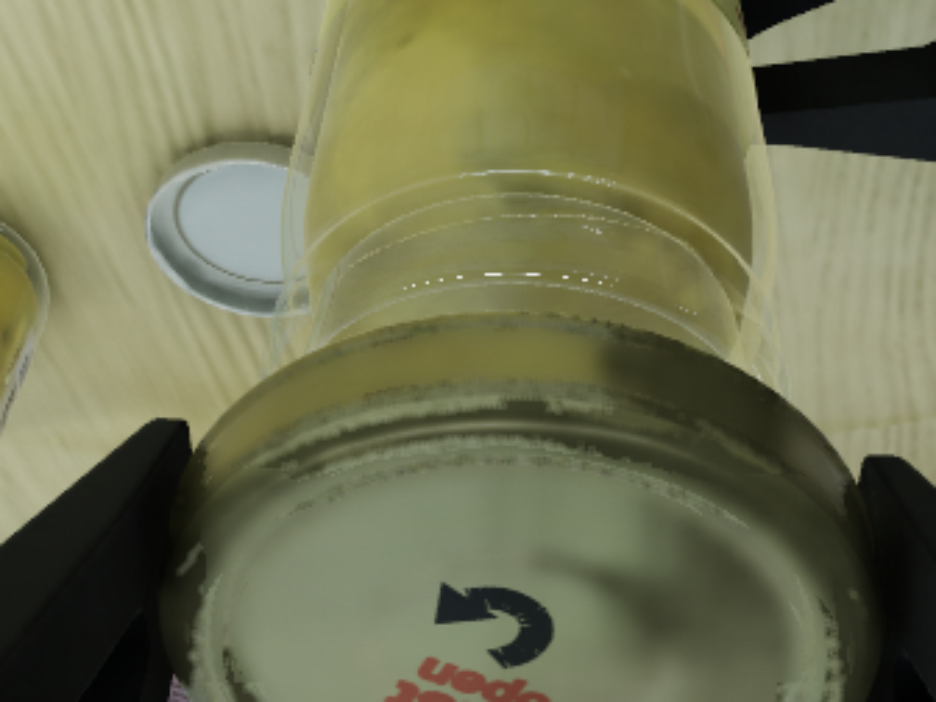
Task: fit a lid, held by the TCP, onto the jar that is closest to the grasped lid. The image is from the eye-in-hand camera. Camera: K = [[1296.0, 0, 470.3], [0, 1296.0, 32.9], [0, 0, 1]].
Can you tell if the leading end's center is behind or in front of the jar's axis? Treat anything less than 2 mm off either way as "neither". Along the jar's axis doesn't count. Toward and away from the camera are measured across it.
in front
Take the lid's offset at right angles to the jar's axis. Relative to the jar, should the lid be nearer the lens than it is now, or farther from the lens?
Farther
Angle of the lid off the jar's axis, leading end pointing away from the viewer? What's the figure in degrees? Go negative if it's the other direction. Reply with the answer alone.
7
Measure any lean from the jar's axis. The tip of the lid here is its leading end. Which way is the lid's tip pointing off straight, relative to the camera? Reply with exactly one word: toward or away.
away
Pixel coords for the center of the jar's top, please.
[520, 447]
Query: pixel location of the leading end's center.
[517, 568]
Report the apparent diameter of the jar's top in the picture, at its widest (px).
523
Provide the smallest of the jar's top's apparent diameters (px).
315
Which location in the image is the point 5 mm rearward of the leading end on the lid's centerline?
[516, 623]
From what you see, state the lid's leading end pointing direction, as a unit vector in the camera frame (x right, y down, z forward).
[0.05, -0.50, 0.86]
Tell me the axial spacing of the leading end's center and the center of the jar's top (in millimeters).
18
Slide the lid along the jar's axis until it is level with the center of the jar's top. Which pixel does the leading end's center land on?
[522, 382]
